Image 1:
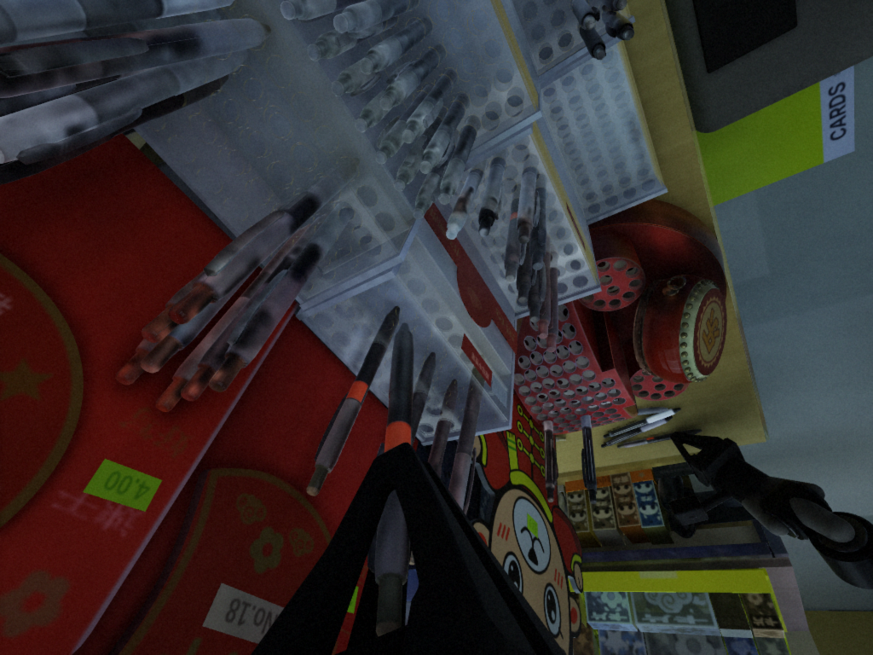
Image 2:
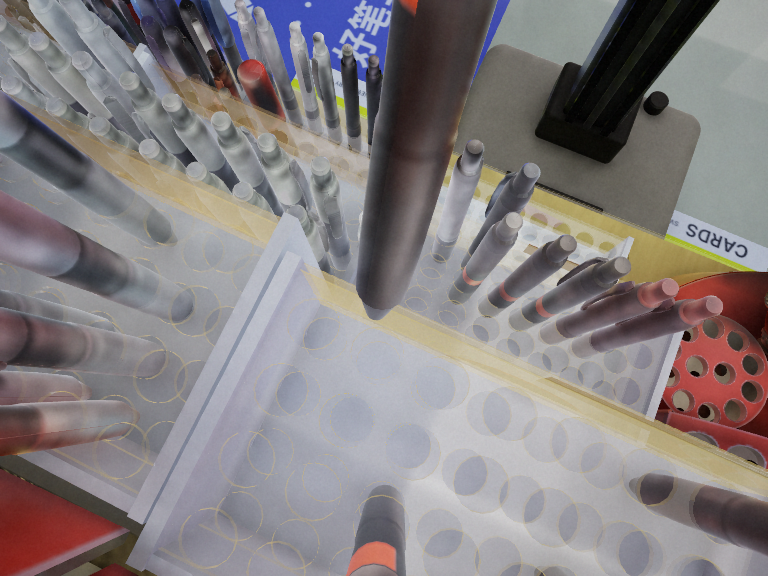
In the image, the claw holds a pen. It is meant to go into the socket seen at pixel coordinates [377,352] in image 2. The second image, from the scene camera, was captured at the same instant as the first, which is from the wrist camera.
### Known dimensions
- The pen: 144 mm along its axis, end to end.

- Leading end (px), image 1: [404, 324]
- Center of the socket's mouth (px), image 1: [405, 314]
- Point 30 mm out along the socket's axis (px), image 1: [393, 349]
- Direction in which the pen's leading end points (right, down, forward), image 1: [-0.04, -0.55, 0.84]
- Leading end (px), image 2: [375, 313]
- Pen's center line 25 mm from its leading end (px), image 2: [387, 256]
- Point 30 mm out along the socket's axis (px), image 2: [376, 333]
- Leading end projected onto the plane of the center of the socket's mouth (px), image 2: [375, 326]
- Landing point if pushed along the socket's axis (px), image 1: [410, 307]

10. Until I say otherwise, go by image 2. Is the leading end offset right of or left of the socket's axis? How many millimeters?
0.4 mm left

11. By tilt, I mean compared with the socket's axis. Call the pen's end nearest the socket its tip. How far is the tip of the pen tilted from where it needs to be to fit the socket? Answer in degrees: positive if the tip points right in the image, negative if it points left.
-5°

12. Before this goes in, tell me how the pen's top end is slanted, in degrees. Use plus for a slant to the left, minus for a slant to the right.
-5°

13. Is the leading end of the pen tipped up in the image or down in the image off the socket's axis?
Down

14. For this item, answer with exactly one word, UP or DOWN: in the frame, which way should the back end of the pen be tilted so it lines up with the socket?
DOWN

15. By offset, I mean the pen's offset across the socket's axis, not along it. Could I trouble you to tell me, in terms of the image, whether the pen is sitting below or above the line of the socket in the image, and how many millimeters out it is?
Above, 6.5 mm

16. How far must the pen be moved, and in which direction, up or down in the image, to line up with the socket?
6.5 mm down
